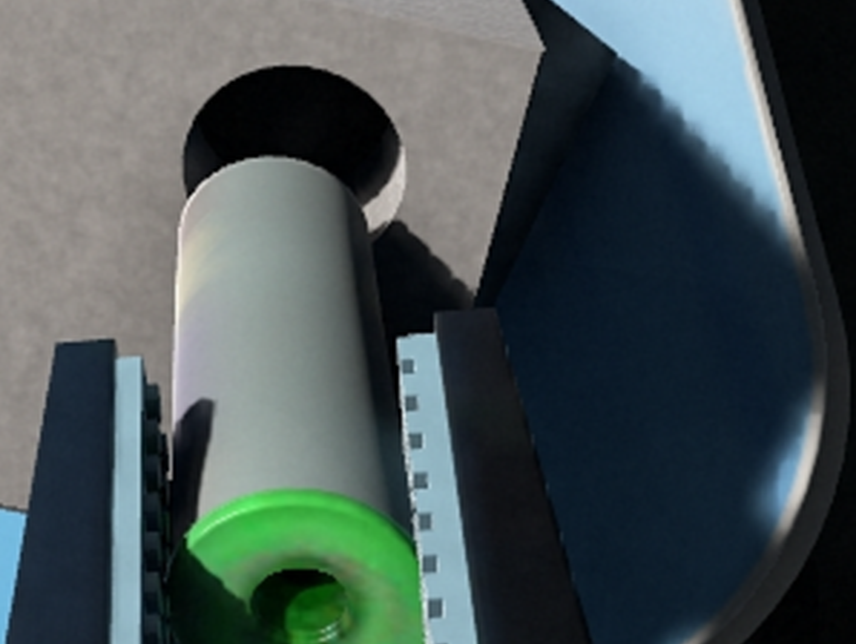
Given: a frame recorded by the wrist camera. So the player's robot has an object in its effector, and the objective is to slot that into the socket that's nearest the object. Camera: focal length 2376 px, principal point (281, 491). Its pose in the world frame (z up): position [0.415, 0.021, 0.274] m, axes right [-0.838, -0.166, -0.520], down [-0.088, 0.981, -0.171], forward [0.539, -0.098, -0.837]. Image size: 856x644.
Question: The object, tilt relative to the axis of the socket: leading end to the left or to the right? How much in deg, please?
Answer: Left, 1°
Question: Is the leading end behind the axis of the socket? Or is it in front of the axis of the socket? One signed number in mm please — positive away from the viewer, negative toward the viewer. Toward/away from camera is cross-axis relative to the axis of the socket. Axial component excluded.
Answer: 5.5
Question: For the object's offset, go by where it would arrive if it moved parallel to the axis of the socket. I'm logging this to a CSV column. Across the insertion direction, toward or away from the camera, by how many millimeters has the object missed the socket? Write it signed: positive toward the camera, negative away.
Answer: -5.5
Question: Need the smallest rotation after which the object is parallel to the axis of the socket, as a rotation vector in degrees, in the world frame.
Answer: [7, 2, 4]
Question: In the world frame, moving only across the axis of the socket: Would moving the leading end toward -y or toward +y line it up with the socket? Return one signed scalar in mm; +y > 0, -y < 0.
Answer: -5.1
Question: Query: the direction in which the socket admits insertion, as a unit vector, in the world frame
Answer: [0.53, -0.47, -0.71]
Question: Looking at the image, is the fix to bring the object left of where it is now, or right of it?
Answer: The fix is to bring it right.
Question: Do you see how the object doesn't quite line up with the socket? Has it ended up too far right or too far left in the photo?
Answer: It's ended up too far left.
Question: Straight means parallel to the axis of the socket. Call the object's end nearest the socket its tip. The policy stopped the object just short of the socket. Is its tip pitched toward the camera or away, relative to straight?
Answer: Its tip is pitched toward the camera.
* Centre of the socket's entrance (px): (294, 169)
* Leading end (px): (274, 232)
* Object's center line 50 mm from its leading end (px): (285, 487)
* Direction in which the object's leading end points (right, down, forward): [-0.02, -0.51, 0.86]
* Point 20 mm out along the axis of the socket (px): (295, 224)
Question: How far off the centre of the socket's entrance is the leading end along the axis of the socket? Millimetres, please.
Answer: Unclear when looking along the axis: probably 0 to 7 mm. A side view would help.
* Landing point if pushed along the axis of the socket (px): (274, 222)
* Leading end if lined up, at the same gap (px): (294, 178)
